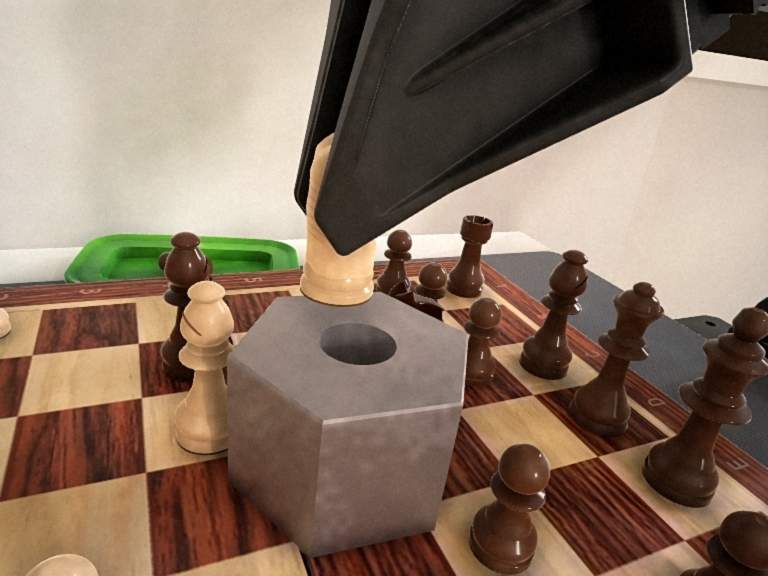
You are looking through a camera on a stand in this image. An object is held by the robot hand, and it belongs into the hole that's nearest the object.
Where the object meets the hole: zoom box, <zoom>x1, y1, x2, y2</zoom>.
<zoom>220, 200, 450, 430</zoom>
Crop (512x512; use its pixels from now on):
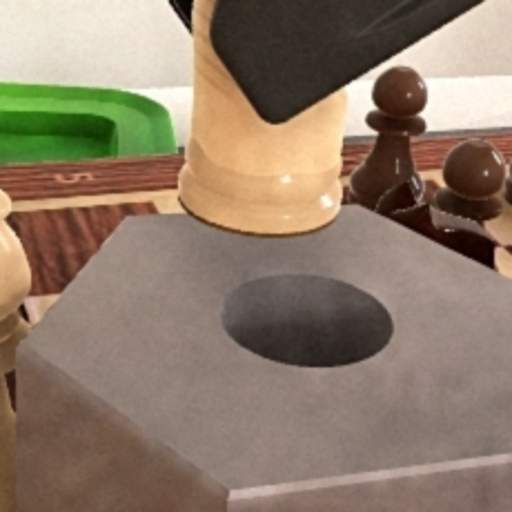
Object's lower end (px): (259, 201)
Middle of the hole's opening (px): (307, 317)
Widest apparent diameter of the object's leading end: 163 px
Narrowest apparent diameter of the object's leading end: 67 px
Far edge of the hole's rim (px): (309, 275)
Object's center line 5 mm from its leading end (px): (263, 159)
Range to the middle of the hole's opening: 12.9 cm
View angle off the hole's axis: 58 degrees
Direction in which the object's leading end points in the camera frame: [-0.13, 0.91, 0.40]
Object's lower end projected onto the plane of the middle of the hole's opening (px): (252, 269)
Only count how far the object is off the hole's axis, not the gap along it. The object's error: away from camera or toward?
Away from the camera.
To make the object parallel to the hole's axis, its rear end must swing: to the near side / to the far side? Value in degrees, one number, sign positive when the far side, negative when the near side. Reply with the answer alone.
-2
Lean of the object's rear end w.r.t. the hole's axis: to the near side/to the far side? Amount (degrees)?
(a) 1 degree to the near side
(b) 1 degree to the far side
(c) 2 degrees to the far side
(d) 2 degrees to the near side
c
